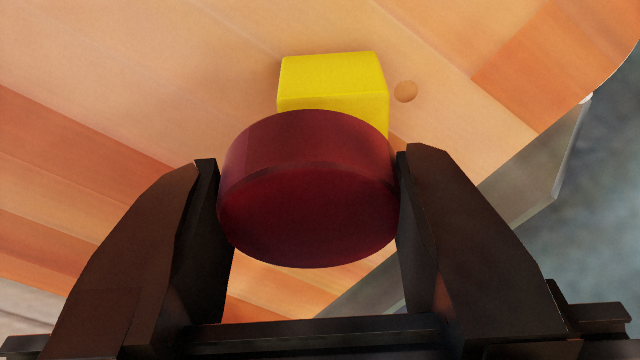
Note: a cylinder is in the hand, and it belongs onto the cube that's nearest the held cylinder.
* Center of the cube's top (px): (335, 143)
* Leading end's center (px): (310, 170)
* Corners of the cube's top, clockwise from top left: (276, 99), (390, 92), (386, 180), (288, 185)
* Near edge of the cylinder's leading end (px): (305, 105)
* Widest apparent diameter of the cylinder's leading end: 171 px
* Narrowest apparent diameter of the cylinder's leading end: 113 px
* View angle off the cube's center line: 34°
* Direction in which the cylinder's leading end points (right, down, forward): [-0.03, -0.77, 0.63]
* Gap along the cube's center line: 14.9 mm
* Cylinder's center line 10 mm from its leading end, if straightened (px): (310, 197)
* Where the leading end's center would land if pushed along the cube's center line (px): (310, 137)
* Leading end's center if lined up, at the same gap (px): (338, 176)
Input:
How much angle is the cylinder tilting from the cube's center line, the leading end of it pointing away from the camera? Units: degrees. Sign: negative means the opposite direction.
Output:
-12
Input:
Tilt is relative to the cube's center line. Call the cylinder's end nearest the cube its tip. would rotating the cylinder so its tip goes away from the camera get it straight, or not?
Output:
yes
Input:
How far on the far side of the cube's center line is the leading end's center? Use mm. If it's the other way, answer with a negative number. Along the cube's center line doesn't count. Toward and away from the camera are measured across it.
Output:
-2.1
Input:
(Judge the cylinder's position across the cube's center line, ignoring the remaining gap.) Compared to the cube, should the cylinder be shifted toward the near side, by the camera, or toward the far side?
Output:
Toward the far side, 2.1 mm.
